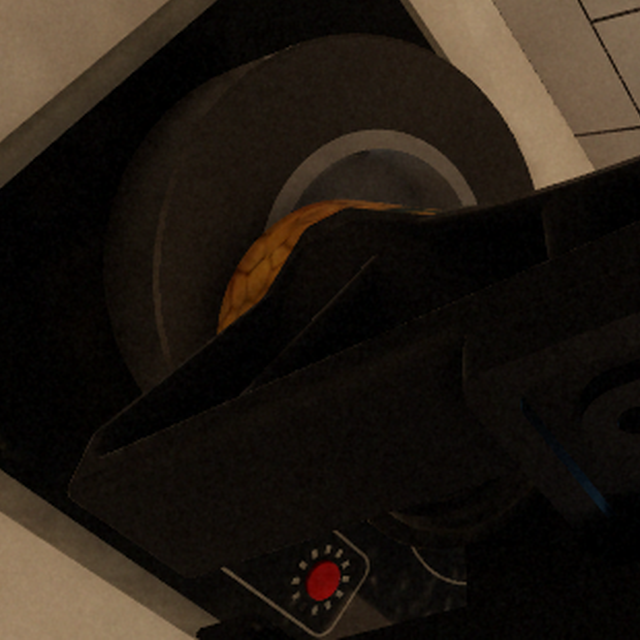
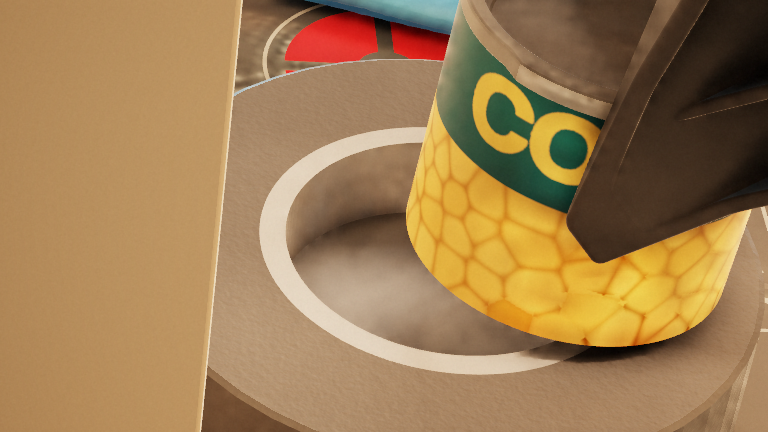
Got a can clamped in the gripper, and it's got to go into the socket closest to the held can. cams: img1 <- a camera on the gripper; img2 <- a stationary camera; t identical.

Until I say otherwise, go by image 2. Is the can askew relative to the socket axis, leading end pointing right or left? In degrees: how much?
left, 4°
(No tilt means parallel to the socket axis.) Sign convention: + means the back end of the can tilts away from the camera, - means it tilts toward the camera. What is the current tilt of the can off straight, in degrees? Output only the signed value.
+3
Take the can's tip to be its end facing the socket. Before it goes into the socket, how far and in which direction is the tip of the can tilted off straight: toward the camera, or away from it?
3° toward the camera
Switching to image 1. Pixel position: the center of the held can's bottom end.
x=338, y=325
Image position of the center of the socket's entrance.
x=386, y=269
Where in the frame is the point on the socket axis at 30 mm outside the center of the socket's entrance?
x=458, y=276
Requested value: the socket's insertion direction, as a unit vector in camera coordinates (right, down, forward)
[-0.60, -0.03, 0.80]
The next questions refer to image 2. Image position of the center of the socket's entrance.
x=450, y=243
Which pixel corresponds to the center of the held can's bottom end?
x=565, y=242
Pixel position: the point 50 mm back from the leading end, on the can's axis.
x=624, y=32
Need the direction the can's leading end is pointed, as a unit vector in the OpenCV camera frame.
[-0.18, 0.79, 0.58]
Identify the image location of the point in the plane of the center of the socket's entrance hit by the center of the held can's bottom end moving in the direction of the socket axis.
x=562, y=259
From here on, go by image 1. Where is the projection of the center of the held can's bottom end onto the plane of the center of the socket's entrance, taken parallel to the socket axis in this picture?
x=329, y=323
